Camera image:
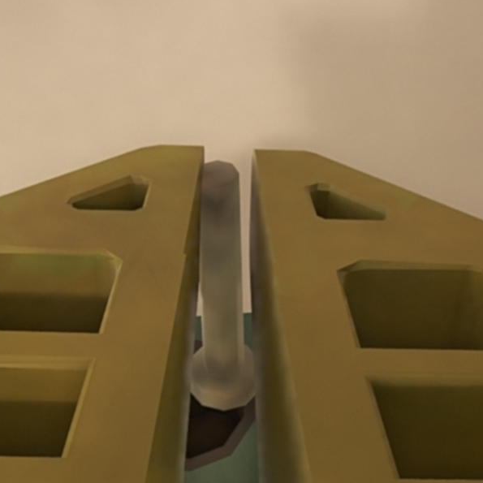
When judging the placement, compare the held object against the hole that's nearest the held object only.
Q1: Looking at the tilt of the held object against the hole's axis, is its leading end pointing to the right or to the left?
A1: Left

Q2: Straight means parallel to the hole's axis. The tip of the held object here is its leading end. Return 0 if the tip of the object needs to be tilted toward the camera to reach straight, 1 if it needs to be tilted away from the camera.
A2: 1
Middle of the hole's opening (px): (190,402)
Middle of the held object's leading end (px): (224,383)
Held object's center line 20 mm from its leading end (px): (218,210)
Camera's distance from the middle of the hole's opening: 11.3 cm
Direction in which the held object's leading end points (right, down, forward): [0.03, 0.91, 0.42]
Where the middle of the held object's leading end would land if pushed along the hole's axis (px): (229,399)
